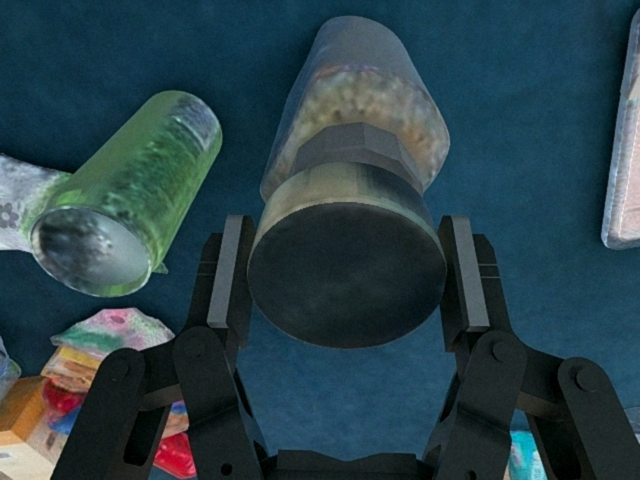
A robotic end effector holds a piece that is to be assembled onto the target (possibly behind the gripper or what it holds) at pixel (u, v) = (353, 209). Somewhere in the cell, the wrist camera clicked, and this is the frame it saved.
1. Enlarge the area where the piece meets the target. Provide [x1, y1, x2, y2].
[170, 90, 490, 410]
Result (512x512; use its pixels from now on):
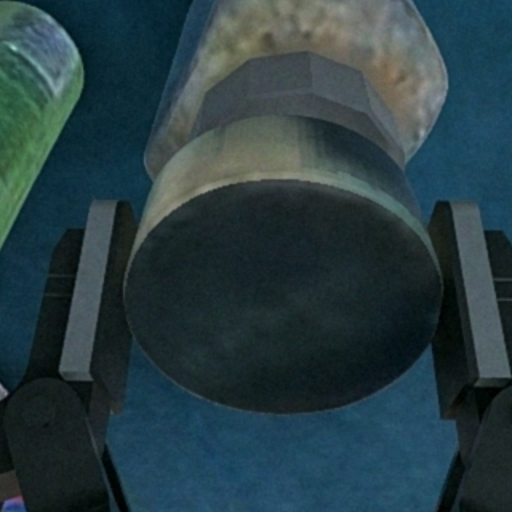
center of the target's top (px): [293, 191]
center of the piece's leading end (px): [279, 239]
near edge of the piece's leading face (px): [274, 112]
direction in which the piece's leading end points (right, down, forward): [0.04, -0.59, 0.80]
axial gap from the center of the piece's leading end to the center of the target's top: 19.5 mm
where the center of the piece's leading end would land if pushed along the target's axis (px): [278, 190]
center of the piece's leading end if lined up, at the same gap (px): [295, 240]
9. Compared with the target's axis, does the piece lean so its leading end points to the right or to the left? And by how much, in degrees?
0 degrees
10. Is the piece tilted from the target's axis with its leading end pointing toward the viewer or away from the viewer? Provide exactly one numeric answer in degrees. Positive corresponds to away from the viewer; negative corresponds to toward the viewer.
1
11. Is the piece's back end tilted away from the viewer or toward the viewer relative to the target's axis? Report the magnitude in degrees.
toward, 1 degree
